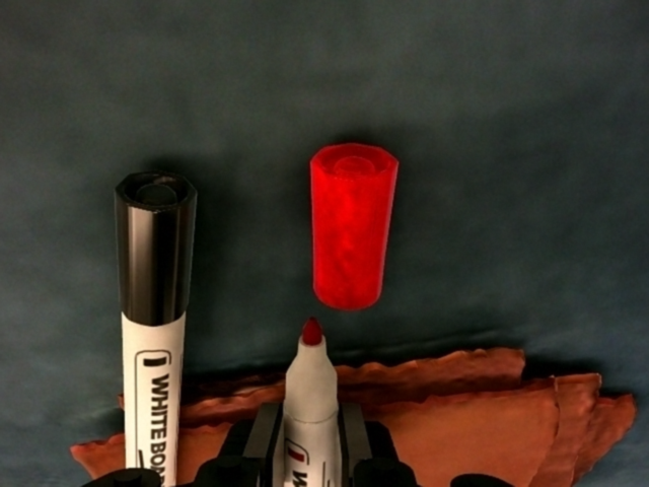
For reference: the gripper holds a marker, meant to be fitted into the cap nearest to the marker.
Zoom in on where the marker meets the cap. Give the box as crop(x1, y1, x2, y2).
crop(190, 220, 400, 430)
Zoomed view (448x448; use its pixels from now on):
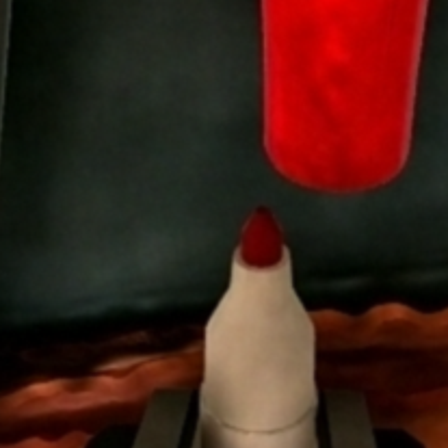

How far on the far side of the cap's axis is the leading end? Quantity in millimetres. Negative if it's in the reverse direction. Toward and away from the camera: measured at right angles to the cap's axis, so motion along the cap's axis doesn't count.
2

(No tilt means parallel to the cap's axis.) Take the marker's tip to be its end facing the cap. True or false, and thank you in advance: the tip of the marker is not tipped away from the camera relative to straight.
False

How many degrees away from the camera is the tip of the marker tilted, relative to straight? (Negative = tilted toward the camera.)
7°

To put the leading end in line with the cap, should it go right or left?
right

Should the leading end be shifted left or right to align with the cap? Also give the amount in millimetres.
8 mm right
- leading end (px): x=262, y=210
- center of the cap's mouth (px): x=337, y=147
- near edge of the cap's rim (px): x=337, y=187
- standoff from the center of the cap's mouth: 11 mm
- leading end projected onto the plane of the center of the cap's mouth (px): x=263, y=130
